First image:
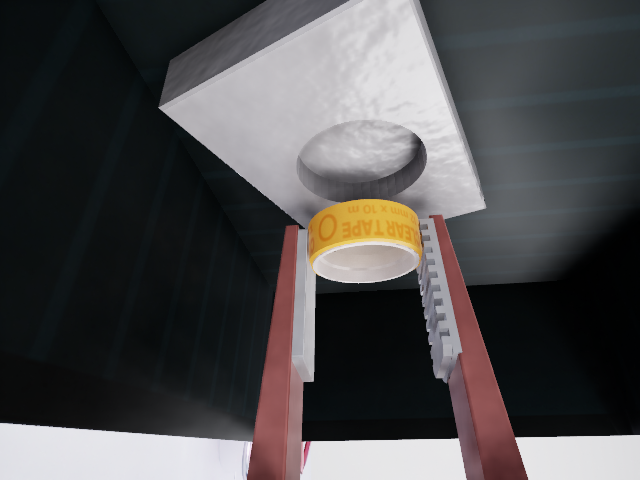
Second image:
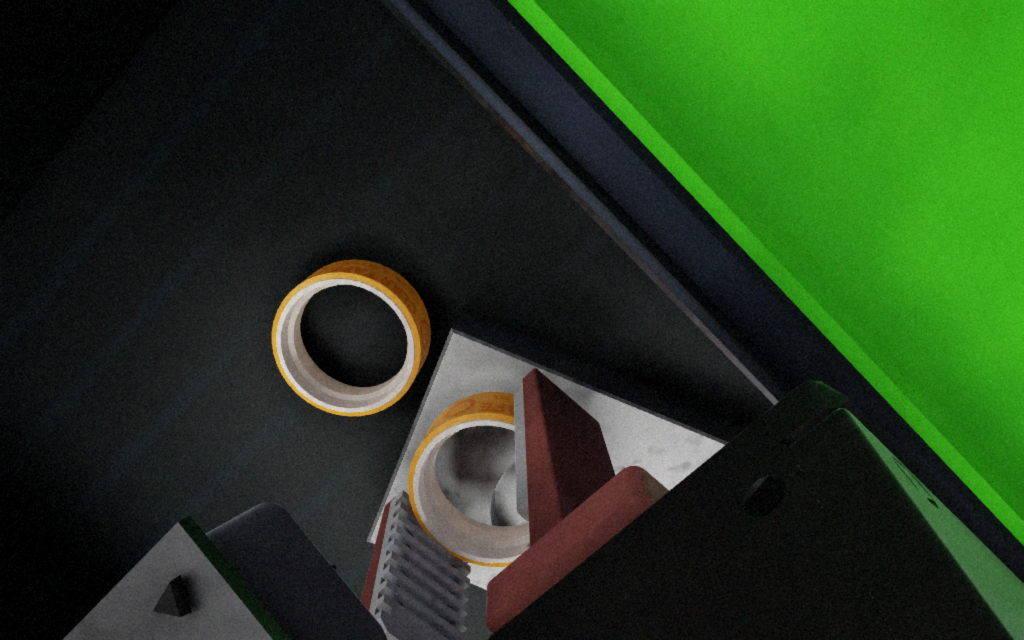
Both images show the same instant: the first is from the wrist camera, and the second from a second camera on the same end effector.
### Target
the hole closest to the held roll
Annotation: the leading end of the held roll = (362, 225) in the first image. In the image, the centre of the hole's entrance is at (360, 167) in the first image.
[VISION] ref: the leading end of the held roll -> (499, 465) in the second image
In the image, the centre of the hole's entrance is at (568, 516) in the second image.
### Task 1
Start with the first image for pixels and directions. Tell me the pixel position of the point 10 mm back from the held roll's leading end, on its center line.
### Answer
(364, 254)
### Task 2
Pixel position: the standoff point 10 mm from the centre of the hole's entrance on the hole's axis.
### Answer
(363, 197)
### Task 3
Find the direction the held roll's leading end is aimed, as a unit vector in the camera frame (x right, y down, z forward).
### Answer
[-0.02, -0.90, 0.43]
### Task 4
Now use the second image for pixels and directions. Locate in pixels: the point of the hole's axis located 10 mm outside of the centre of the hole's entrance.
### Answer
(566, 540)
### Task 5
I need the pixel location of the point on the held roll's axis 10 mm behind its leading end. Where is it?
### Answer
(492, 485)
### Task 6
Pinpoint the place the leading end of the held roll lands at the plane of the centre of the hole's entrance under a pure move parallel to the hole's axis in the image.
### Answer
(502, 452)
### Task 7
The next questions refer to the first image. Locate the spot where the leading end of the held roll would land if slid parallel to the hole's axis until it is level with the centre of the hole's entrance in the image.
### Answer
(361, 209)
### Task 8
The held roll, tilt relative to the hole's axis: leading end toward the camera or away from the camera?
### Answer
Toward
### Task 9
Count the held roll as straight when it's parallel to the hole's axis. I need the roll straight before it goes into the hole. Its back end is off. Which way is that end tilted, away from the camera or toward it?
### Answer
Away from the camera.
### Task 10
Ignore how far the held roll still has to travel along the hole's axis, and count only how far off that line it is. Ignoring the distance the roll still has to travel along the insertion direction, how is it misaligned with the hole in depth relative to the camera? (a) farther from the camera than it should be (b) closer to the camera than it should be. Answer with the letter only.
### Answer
a
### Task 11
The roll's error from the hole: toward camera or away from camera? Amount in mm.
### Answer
Away from camera, 21.3 mm.
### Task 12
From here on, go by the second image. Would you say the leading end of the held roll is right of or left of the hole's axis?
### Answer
Left
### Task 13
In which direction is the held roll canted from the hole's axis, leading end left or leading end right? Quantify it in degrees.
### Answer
Right, 2.1 deg
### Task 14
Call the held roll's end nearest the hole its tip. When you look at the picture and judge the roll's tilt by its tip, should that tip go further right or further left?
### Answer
The tip should go further left.
